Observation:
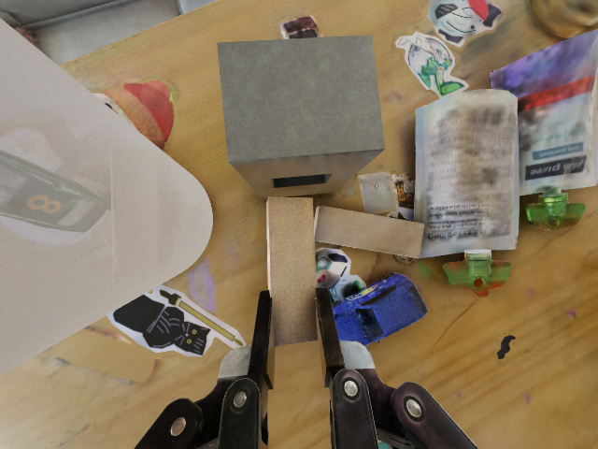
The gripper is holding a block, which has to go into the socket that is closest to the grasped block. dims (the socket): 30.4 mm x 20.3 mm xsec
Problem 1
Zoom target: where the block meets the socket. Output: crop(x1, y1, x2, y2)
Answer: crop(200, 150, 420, 370)
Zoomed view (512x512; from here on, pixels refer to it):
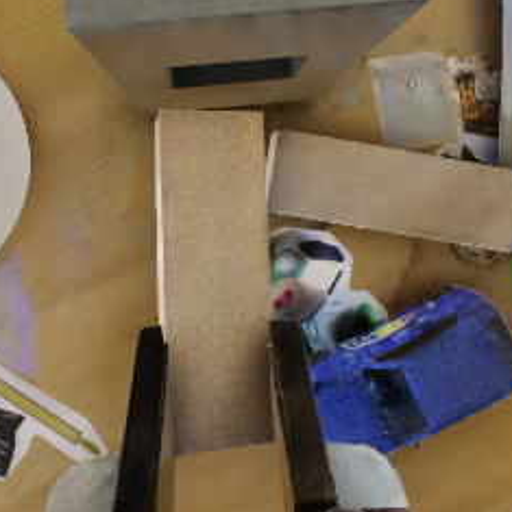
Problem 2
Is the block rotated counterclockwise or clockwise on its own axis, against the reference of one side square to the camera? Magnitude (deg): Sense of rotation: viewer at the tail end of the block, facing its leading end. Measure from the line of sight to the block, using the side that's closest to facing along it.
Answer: clockwise, 10 degrees
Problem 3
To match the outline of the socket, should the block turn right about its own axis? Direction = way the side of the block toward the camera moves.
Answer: no
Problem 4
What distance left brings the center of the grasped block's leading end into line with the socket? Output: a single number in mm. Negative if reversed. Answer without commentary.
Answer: -8
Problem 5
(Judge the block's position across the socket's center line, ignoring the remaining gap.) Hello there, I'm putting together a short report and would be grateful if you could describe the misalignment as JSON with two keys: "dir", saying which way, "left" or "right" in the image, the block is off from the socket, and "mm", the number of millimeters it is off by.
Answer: {"dir": "left", "mm": 8}
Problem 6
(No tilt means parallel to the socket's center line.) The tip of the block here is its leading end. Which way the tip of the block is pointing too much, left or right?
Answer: It points too much to the right.
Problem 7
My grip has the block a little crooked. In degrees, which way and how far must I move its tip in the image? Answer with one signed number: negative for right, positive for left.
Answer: 4°
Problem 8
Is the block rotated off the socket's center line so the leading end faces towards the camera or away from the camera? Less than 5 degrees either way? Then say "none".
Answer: none
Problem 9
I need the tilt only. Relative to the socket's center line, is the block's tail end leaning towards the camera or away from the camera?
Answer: towards
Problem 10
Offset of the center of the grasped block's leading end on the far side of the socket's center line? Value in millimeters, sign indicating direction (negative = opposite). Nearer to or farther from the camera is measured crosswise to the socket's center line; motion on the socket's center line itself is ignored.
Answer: +8
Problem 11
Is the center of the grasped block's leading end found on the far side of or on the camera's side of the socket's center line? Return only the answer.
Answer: far side
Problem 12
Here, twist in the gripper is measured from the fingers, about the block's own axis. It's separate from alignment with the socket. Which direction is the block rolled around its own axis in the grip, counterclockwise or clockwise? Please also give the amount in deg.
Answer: clockwise, 12 degrees
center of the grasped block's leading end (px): (207, 116)
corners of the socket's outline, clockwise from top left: (165, 67), (310, 54), (292, 78), (172, 89)
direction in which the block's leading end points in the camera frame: [-0.04, -1.00, 0.09]
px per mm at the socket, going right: 4.3
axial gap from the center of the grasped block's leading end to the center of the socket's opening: 8 mm
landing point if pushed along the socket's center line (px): (203, 84)
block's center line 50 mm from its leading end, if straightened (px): (227, 319)
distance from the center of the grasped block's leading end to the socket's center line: 11 mm
